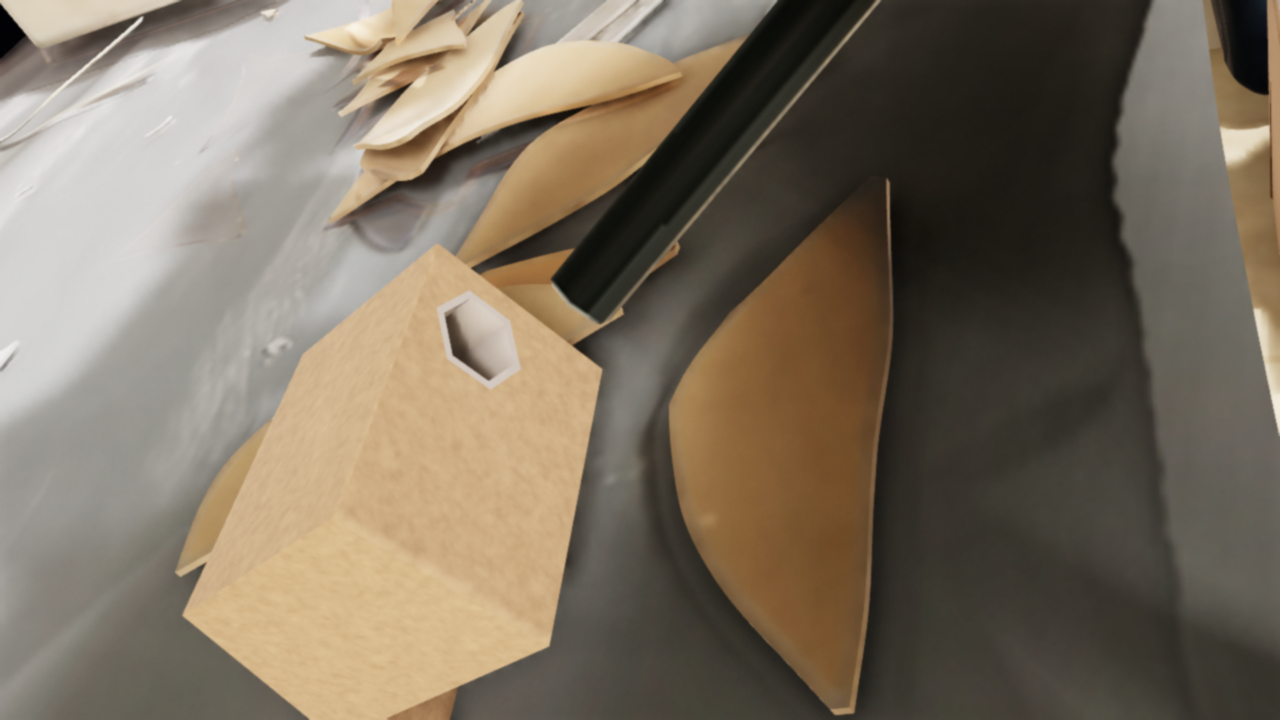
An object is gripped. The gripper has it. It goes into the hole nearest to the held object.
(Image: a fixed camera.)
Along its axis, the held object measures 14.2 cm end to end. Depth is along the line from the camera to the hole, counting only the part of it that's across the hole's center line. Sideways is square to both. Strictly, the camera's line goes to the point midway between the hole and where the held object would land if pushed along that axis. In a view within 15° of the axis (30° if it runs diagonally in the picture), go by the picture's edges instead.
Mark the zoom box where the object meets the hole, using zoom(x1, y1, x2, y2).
zoom(260, 40, 850, 630)
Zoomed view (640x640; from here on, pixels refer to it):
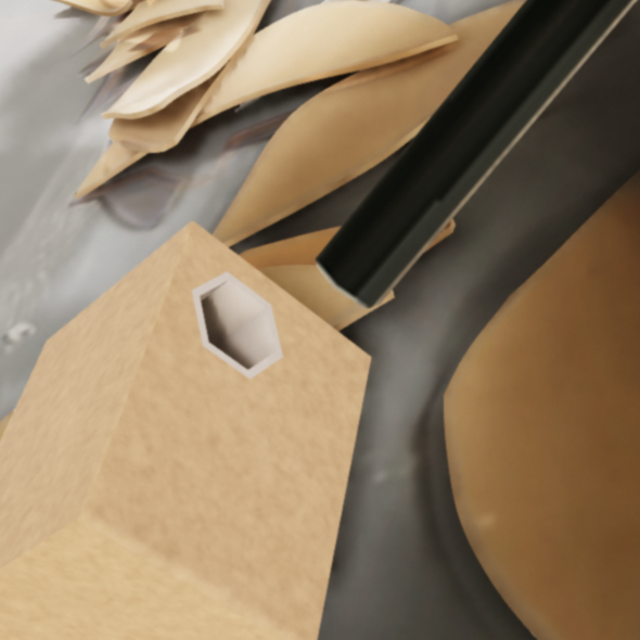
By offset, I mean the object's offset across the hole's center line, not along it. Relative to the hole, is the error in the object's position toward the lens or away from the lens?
Toward the lens
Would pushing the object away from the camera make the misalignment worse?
No
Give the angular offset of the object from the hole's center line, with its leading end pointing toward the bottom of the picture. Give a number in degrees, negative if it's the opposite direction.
14.6
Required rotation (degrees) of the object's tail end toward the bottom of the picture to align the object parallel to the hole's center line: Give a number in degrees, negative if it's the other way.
14.6
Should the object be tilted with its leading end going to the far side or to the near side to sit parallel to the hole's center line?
far side
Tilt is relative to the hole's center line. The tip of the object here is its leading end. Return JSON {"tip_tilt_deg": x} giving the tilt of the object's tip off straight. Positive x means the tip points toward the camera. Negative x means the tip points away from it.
{"tip_tilt_deg": 20.2}
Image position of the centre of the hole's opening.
(238, 324)
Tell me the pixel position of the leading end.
(344, 285)
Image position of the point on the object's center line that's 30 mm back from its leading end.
(527, 65)
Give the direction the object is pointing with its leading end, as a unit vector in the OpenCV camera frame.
[-0.63, 0.73, 0.26]
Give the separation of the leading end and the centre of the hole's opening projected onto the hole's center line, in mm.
21.3 mm
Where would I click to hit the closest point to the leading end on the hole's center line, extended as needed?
(356, 239)
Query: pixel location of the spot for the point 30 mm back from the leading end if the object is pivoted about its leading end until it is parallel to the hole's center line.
(559, 136)
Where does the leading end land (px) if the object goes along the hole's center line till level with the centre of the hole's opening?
(223, 369)
